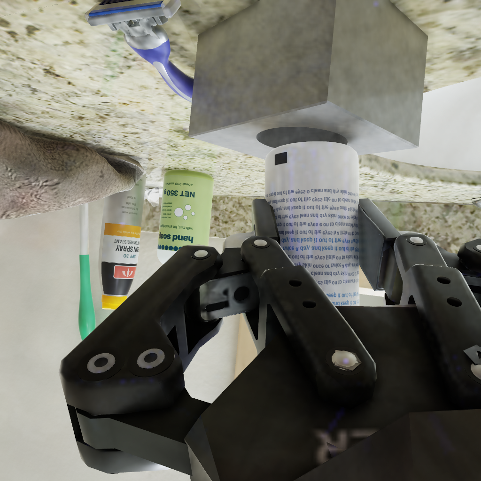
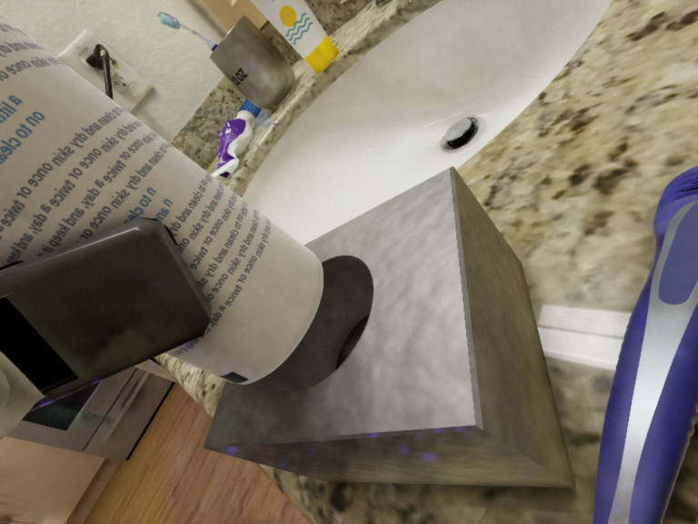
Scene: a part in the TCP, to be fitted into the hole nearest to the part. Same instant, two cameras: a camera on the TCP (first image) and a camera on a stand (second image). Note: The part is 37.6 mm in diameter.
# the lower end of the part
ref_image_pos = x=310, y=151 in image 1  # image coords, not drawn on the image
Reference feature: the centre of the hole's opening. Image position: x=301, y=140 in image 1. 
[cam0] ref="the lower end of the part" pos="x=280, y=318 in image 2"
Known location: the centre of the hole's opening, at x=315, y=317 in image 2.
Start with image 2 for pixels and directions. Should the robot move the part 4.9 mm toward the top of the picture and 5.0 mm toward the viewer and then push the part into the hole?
Not yet. Swing the part's rear end 5° toward the viewer, pivoting on its leading end. Then make that move, and guide it straight in.
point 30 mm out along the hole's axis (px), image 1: x=294, y=211
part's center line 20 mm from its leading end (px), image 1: x=310, y=200
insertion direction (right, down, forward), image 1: [0.09, -1.00, 0.02]
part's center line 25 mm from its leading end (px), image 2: x=194, y=266
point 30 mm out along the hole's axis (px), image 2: x=217, y=254
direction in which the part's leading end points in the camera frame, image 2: [0.69, 0.55, 0.47]
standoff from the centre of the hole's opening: 5.7 mm
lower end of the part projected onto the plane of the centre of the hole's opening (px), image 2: x=296, y=327
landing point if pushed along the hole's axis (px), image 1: x=312, y=137
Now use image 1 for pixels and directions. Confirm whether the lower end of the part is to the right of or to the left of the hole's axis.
right
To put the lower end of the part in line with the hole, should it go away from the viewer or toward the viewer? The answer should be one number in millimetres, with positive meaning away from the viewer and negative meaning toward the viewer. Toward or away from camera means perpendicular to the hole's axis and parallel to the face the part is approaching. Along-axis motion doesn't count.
5.5
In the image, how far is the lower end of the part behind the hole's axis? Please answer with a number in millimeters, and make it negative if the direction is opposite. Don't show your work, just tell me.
-5.5
